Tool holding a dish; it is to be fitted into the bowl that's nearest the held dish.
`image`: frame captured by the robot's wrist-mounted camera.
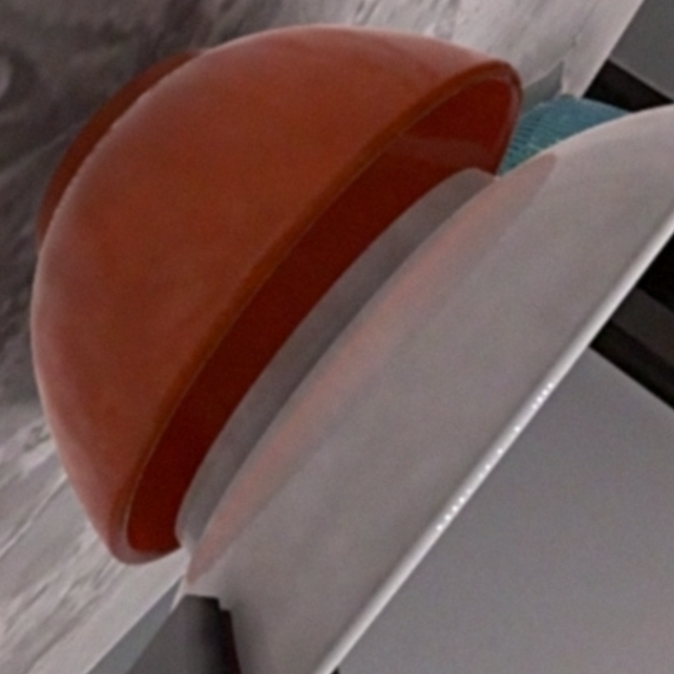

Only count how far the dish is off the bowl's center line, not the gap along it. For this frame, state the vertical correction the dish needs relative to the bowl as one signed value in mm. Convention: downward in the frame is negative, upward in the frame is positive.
+5 mm
